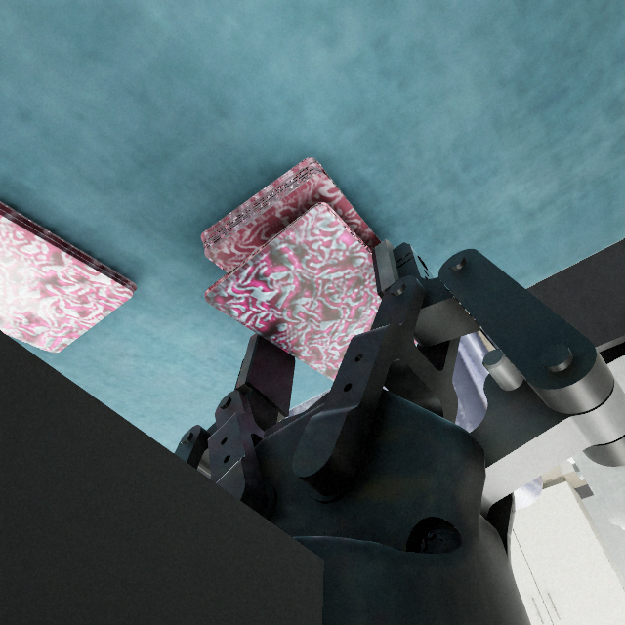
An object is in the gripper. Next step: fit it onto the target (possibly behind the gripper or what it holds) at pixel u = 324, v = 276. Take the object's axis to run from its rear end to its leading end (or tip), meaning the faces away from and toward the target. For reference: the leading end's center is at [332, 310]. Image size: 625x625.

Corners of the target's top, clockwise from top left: [202, 255], [322, 168], [424, 293], [325, 348]
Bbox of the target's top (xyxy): [202, 168, 424, 348]
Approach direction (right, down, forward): [-0.16, -0.74, 0.65]
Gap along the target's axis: 20.7 mm
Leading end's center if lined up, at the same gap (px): [333, 310]
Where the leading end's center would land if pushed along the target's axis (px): [323, 275]
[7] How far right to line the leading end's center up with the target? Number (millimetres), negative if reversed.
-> 0.2
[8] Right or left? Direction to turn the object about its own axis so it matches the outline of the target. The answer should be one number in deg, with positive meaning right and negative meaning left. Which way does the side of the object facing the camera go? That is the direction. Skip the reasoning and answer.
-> 2.9
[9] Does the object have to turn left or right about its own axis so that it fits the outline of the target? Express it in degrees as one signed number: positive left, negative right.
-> -2.9
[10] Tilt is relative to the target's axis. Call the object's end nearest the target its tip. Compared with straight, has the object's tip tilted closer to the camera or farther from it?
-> Farther from the camera.
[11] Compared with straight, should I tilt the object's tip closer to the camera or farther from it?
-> Closer to the camera.
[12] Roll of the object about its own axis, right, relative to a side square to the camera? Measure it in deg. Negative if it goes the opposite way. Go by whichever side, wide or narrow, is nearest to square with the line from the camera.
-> -26.8
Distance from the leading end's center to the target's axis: 0.6 mm
